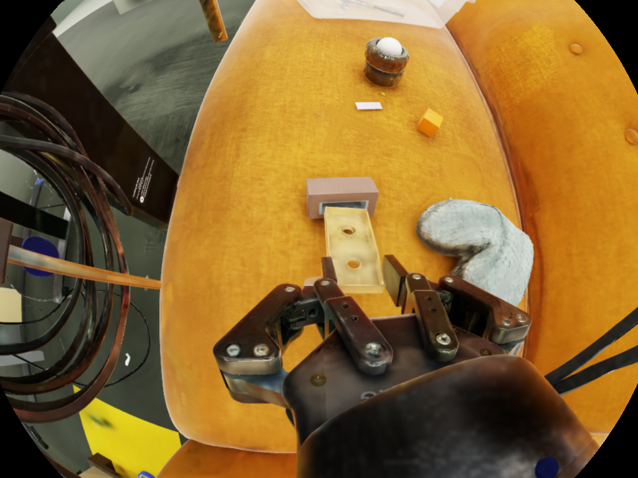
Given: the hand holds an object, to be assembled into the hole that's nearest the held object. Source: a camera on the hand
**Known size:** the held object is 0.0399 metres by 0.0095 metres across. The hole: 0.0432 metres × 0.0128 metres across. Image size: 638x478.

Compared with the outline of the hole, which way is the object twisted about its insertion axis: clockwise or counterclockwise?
It's twisted clockwise.

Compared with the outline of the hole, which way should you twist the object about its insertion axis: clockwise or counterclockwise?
Twist it counterclockwise.

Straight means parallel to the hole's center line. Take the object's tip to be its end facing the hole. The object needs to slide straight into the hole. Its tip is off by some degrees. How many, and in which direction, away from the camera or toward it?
3.2 degrees, away from the camera.

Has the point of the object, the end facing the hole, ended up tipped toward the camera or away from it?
Away from it

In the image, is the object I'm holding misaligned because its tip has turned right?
Yes

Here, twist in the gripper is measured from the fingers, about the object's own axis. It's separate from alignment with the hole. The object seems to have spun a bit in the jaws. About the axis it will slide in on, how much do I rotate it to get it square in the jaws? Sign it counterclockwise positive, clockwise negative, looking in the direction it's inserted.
4.4°

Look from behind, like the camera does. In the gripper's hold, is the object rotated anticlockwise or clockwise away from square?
It's rotated clockwise by 4.4 degrees.
